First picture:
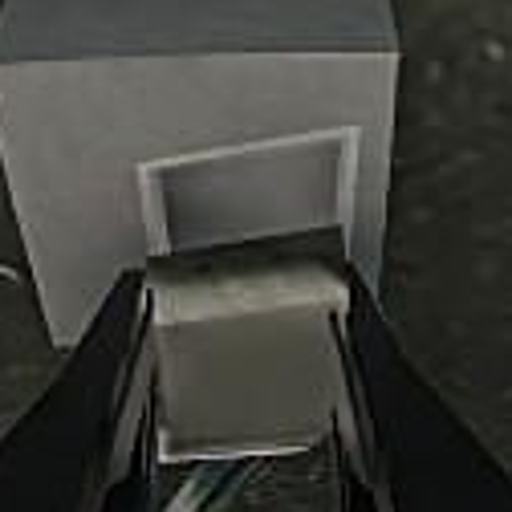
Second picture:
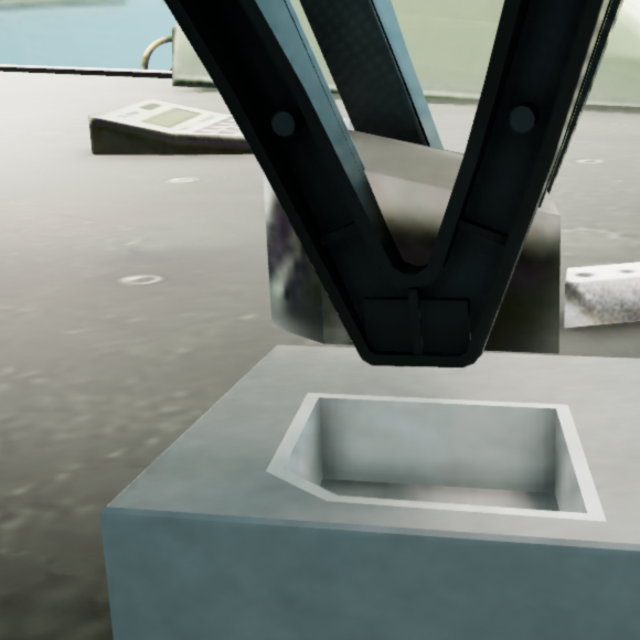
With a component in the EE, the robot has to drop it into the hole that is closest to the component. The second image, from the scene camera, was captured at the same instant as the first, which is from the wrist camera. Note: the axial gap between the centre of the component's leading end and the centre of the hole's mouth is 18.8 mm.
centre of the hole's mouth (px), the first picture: (249, 224)
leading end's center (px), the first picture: (246, 306)
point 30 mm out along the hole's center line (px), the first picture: (247, 347)
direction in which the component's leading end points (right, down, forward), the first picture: [-0.01, -0.76, 0.65]
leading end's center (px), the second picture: (418, 311)
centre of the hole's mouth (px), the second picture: (436, 448)
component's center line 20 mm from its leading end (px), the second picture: (414, 156)
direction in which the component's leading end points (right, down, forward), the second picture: [0.03, 0.95, 0.31]
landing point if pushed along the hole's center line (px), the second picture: (421, 446)
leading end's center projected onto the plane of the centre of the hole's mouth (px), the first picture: (247, 232)
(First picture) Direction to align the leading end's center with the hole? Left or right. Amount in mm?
right, 0.3 mm
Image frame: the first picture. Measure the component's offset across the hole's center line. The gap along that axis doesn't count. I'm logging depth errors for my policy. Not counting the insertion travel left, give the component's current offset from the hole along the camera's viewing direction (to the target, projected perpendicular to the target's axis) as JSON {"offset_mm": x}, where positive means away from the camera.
{"offset_mm": 2.2}
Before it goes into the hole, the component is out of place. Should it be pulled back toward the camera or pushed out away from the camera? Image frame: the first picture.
Pulled back
